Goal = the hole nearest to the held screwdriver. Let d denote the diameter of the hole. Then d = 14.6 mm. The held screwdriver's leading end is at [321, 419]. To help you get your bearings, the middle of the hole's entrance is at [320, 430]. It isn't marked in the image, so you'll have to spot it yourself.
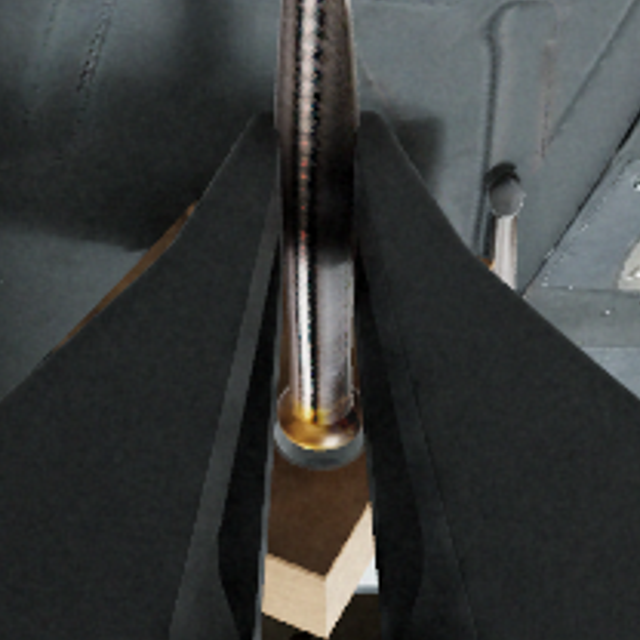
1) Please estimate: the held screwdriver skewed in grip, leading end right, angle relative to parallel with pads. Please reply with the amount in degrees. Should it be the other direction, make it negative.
0
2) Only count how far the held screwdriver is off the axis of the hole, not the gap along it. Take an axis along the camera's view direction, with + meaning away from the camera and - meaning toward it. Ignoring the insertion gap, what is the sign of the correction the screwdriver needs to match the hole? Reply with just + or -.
+
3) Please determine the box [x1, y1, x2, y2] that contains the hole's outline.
[275, 395, 366, 466]
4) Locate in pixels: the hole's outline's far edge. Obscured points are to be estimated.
[320, 395]
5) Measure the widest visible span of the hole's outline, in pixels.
91
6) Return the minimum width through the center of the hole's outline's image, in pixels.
71
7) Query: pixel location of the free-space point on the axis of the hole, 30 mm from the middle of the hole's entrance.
[319, 324]
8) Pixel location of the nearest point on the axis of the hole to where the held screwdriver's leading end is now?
[320, 411]
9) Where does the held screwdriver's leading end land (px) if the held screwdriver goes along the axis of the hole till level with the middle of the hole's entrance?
[321, 437]
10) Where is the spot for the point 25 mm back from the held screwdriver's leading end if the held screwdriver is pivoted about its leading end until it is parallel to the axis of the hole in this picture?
[320, 328]
